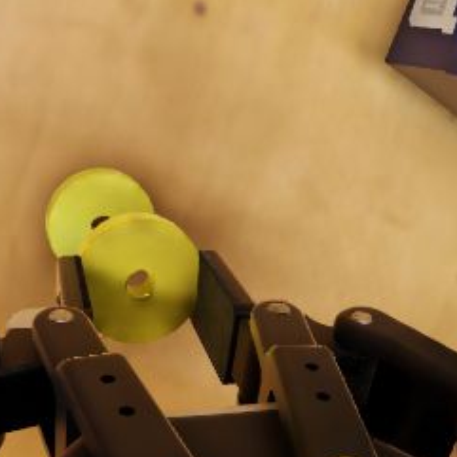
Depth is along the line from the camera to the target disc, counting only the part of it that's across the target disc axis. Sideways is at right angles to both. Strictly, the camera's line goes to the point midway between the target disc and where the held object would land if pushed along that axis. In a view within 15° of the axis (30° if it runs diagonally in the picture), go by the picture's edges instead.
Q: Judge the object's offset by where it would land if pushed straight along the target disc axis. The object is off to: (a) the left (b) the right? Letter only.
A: b
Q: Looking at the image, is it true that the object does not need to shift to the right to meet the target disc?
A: Yes
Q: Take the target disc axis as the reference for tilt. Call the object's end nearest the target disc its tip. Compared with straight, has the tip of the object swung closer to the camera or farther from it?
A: farther
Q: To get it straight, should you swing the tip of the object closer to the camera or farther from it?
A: closer
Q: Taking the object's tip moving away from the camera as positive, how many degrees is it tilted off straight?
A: 5°
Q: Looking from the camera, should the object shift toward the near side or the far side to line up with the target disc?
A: Near side
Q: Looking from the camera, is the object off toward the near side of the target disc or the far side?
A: Far side
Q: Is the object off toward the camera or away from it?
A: away
